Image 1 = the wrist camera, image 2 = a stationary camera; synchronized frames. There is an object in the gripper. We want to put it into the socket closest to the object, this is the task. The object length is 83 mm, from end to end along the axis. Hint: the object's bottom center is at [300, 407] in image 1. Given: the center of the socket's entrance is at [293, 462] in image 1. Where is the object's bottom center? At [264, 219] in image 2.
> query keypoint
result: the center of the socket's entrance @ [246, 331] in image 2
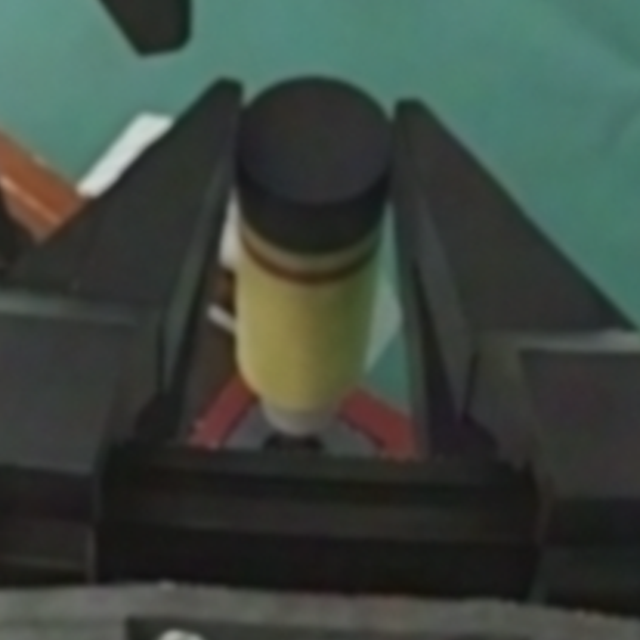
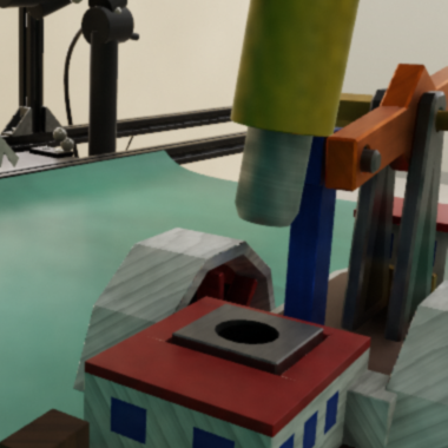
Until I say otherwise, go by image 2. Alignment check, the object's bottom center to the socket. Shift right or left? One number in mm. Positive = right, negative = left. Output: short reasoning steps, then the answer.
Bottom at [264, 219], socket at [246, 331]
Gap along the axis ≈ 27.0 mm
Pushed straight in, it lands at [256, 332]
Its miss has a component of 9.7 px right
Scale that way ≈ 4.44 px/mm
Offset = 9.7 / 4.44 = 2.2 mm
=> -2.2
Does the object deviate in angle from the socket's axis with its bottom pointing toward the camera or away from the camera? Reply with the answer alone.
Toward
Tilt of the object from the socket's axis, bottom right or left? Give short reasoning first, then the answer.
Bottom at [264, 219]
30 mm back along its center line: [288, 85]
If it were straight, that would be at [273, 84]
The difference has a component of 15.2 px right
At about 4.79 px/mm, that's 15.2 / 4.79 = 3.2 mm
Its tail end leans asin(3.2 / 30) = 6° that way, so its bottom points left
=> Left
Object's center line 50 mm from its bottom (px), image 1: [308, 264]
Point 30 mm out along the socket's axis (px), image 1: [298, 412]
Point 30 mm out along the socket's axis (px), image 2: [254, 205]
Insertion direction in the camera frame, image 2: [-0.01, 0.97, 0.23]
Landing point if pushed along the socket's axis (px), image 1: [296, 452]
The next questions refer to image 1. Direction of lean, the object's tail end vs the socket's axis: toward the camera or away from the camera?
Away
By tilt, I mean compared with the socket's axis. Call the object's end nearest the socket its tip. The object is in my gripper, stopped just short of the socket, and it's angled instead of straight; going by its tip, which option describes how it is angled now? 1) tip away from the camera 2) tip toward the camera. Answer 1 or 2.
2
